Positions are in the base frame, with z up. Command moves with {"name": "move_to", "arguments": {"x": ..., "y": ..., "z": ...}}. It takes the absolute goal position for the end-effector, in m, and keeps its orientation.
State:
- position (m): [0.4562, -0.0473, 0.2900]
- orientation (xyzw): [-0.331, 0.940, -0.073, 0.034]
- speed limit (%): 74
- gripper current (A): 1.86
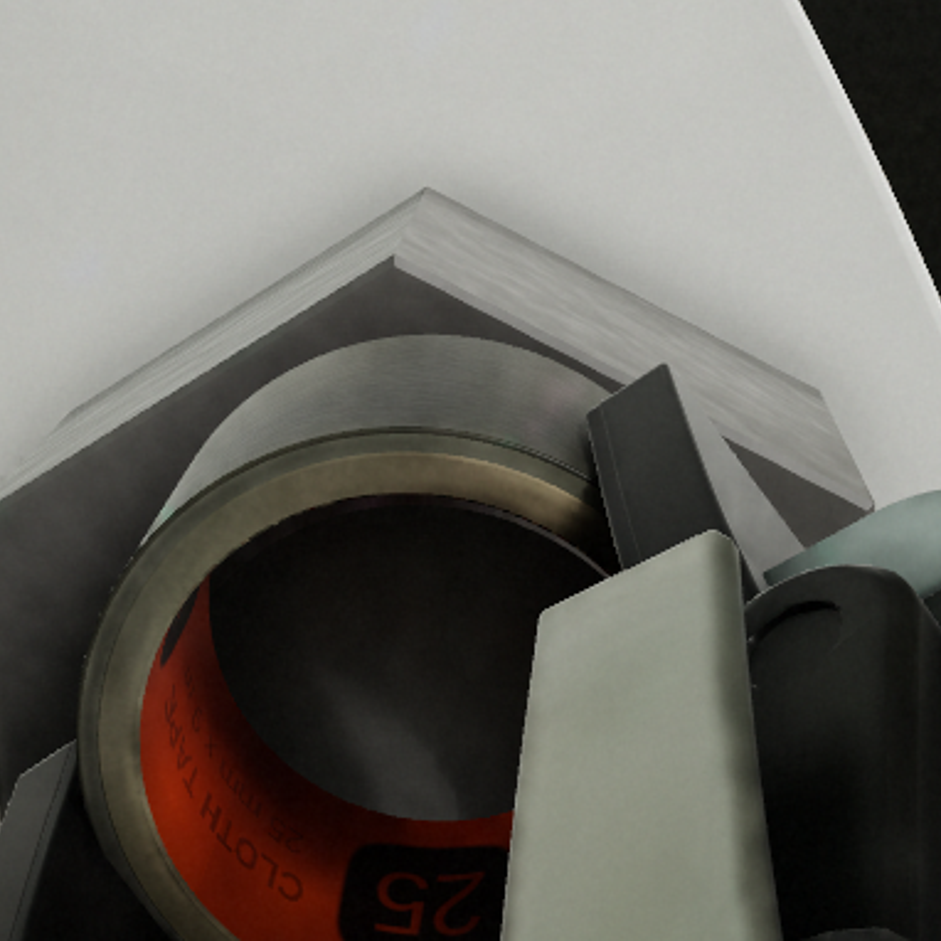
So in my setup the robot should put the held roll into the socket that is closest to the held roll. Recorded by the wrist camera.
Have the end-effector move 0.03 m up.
{"name": "move_to", "arguments": {"x": 0.4562, "y": -0.0473, "z": 0.3200}}
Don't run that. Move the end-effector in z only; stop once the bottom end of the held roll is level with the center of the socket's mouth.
{"name": "move_to", "arguments": {"x": 0.4562, "y": -0.0473, "z": 0.2814}}
